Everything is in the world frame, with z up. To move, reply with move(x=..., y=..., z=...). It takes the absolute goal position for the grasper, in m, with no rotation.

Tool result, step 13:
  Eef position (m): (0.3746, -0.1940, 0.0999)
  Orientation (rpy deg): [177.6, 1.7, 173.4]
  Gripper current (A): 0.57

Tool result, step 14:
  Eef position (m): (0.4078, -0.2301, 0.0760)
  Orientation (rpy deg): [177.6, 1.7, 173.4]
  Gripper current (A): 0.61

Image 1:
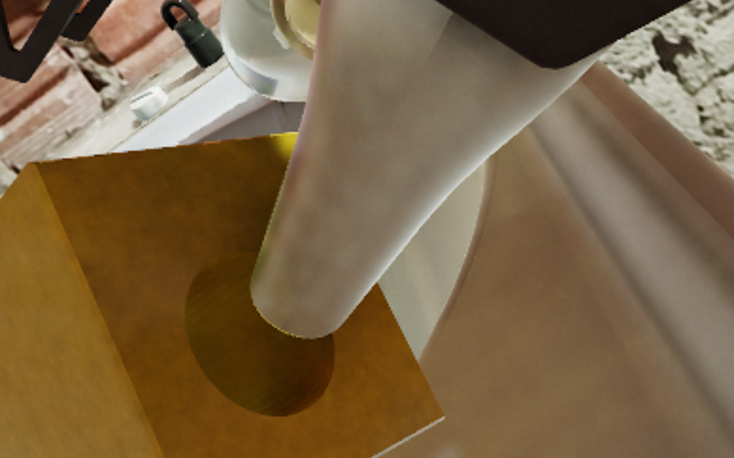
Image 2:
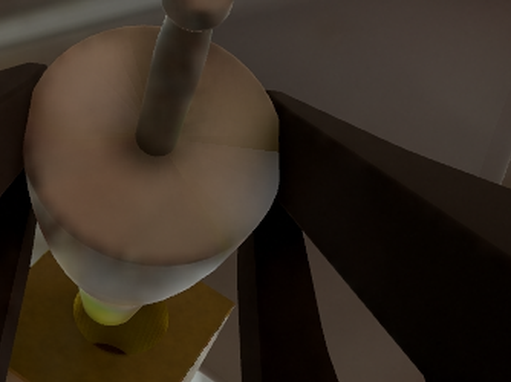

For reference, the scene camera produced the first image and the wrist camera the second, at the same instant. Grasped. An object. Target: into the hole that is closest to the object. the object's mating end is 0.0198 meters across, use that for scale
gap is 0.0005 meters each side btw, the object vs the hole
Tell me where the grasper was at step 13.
(0.3746, -0.1940, 0.0999)

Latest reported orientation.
[177.6, 1.7, 173.4]

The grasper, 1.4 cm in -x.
move(x=0.3938, y=-0.2301, z=0.0760)
